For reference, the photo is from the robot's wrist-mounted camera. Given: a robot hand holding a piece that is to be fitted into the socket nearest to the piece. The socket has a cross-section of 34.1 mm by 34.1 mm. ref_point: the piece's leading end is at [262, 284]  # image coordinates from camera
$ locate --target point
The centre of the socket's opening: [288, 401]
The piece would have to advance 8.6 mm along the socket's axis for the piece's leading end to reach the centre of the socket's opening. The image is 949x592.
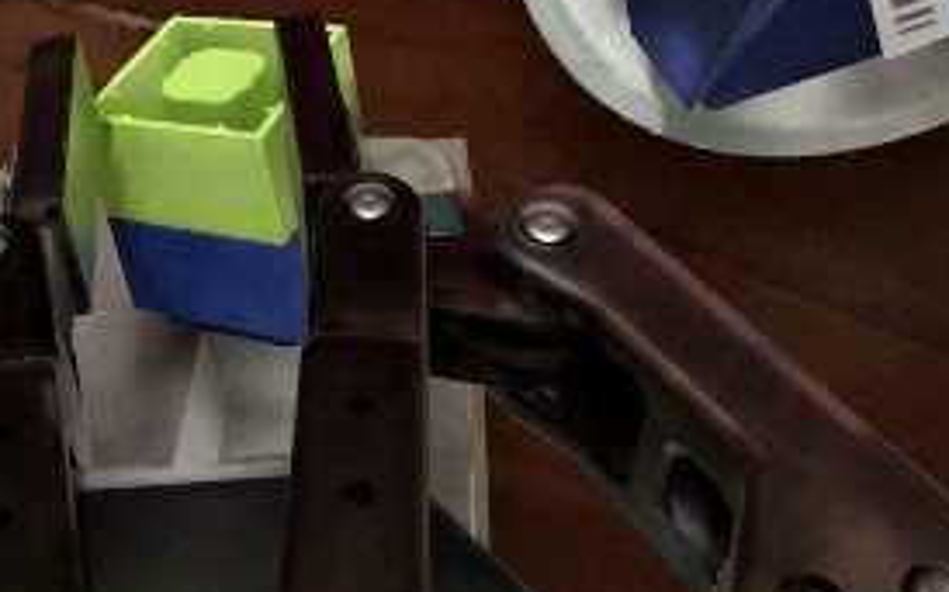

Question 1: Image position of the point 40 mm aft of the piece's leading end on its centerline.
[216, 86]
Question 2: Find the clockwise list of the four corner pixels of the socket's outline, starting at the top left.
[202, 331], [398, 323], [392, 487], [167, 487]
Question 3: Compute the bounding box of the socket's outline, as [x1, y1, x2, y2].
[167, 323, 398, 487]
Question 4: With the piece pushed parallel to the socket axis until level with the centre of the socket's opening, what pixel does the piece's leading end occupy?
[272, 322]
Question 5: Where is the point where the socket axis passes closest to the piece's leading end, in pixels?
[278, 362]
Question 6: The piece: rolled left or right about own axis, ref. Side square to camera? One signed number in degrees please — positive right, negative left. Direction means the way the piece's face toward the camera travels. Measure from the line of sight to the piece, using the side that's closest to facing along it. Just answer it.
-34
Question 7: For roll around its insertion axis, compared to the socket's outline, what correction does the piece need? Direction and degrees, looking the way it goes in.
Counterclockwise 18°
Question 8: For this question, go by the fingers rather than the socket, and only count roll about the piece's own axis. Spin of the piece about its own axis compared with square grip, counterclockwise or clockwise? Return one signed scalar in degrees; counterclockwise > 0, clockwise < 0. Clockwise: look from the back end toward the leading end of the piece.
-29
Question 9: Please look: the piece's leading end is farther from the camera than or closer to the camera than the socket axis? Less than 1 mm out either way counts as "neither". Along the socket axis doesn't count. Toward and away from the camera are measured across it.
farther
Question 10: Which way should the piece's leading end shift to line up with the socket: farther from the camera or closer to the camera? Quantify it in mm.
closer, 19.2 mm
